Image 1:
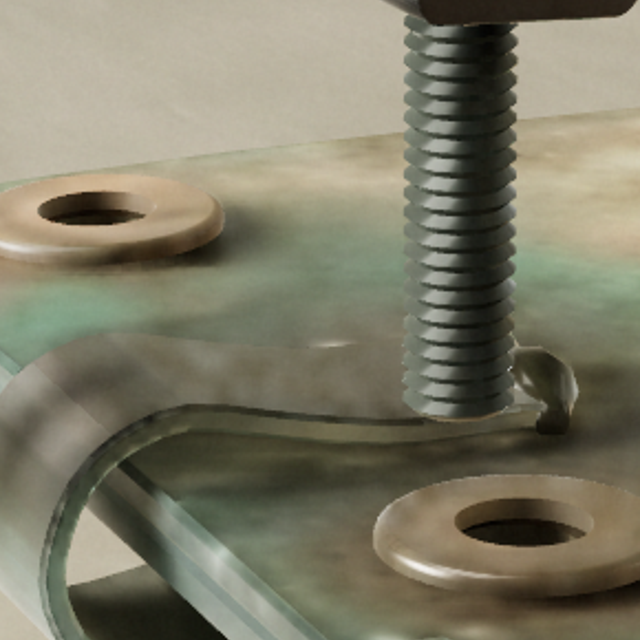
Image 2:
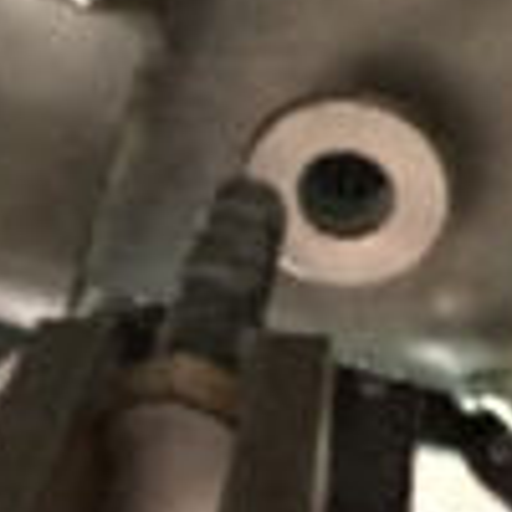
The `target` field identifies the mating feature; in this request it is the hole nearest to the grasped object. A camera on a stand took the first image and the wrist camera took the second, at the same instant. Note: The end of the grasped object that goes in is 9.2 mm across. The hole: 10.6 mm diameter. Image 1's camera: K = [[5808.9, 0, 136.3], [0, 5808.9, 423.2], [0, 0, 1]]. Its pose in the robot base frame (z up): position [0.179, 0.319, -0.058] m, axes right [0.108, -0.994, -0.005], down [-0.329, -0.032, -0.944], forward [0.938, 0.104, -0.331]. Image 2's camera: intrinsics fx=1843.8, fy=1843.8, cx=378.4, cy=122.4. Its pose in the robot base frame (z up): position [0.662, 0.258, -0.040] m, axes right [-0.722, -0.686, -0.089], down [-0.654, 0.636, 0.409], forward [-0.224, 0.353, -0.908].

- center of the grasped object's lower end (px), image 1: (458, 406)
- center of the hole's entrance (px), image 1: (524, 522)
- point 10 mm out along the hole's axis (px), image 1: (526, 404)
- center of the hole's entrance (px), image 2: (345, 195)
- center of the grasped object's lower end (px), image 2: (248, 210)
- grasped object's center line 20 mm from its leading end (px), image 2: (218, 308)
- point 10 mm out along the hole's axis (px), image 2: (335, 238)
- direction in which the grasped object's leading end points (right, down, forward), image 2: [0.08, -0.43, 0.90]
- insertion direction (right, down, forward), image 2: [0.09, -0.41, 0.91]
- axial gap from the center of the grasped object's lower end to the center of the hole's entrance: 7 mm
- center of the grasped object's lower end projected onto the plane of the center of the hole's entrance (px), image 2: (257, 182)
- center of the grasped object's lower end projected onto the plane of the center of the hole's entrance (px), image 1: (457, 487)

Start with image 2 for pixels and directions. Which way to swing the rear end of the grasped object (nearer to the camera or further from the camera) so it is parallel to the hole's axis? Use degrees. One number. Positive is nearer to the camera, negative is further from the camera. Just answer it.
1

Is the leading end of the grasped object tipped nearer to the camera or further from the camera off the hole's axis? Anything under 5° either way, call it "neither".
neither
